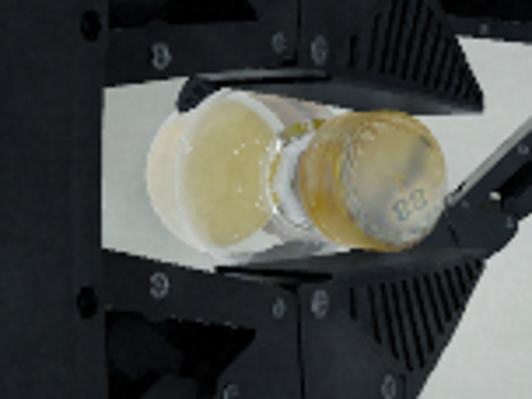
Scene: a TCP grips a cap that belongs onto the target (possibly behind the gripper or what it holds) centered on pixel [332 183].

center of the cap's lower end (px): (355, 180)
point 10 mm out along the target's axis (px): (344, 183)
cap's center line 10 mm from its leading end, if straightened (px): (369, 180)
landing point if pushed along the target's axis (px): (331, 179)
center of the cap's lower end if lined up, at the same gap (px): (356, 184)

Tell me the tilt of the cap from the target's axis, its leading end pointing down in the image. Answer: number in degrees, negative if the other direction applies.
1

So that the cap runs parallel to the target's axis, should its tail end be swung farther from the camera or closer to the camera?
closer

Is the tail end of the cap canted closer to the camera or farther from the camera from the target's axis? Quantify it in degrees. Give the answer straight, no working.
15° farther
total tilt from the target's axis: 15°
